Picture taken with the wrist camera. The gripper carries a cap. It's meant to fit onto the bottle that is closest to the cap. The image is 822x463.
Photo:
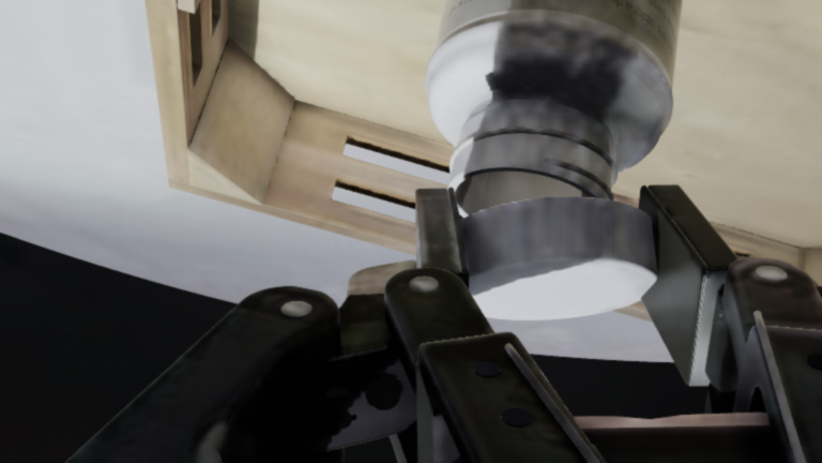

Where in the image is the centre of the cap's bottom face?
[546, 236]
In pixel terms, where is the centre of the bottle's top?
[526, 207]
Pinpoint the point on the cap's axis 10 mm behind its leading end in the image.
[550, 286]
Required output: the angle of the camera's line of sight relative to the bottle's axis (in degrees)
64
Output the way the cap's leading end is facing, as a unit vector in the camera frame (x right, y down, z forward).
[-0.03, -0.94, 0.35]
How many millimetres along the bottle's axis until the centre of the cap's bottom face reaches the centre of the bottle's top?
14 mm
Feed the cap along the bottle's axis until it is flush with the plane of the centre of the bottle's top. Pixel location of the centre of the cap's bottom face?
[557, 172]
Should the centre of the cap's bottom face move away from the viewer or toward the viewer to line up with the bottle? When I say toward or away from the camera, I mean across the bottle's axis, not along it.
away
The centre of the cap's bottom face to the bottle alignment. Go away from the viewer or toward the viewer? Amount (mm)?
18 mm away
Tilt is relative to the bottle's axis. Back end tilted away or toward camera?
away
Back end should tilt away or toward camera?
toward
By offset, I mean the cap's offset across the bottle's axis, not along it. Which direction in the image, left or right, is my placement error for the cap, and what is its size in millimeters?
Right, 5 mm
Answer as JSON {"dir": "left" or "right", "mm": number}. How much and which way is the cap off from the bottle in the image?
{"dir": "right", "mm": 5}
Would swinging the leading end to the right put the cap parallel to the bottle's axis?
yes
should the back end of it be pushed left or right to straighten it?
left
